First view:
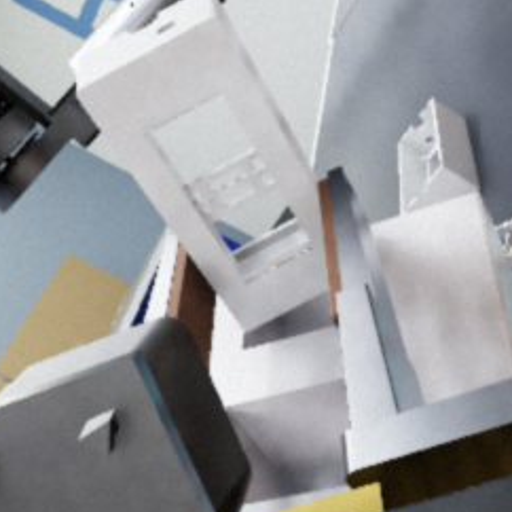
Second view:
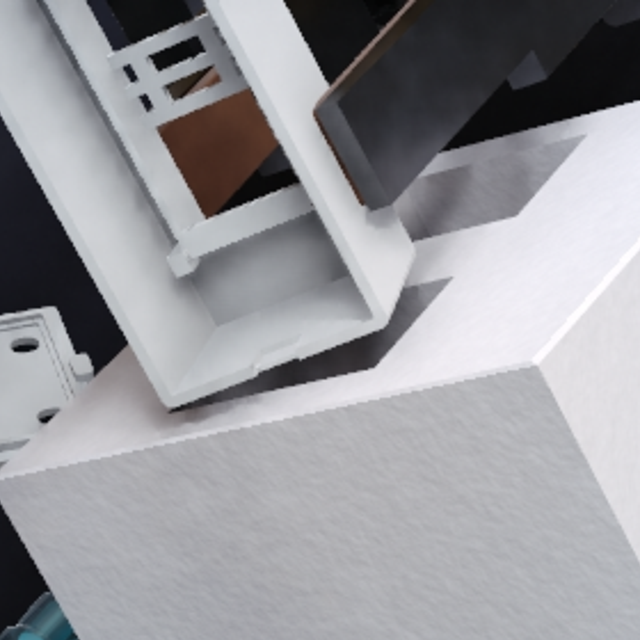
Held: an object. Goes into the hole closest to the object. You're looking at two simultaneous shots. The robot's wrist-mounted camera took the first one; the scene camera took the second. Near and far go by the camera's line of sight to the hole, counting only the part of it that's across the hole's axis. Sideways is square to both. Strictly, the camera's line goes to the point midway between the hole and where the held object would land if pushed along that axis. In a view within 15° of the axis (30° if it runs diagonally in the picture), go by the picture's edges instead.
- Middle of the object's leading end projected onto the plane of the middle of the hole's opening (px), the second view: (311, 356)
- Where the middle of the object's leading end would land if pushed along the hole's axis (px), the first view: (301, 287)
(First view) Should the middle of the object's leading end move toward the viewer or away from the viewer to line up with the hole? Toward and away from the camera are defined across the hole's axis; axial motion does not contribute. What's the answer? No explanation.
Toward
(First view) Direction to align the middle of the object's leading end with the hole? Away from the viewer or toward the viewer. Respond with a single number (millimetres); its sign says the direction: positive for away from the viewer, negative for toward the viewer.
-4.6
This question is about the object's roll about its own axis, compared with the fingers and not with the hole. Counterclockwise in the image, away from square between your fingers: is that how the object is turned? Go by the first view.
Yes
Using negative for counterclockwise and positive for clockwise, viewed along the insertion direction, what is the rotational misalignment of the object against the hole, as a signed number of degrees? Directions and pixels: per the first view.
-18°
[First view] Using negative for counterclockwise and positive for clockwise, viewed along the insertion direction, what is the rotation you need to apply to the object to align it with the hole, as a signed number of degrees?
+18°
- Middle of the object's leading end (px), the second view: (298, 333)
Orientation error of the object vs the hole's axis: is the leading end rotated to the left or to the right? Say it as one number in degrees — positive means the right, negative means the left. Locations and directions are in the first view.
-1
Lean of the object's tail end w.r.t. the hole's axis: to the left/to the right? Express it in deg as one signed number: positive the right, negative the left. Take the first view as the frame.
1
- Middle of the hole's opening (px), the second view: (313, 344)
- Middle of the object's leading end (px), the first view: (295, 277)
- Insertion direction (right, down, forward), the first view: [0.45, 0.77, 0.44]
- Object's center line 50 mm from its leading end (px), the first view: (204, 134)
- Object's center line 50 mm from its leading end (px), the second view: (128, 21)
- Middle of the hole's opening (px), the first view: (307, 296)
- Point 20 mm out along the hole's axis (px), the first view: (273, 243)
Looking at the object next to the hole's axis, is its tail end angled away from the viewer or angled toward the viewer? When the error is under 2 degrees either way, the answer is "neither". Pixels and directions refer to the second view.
neither
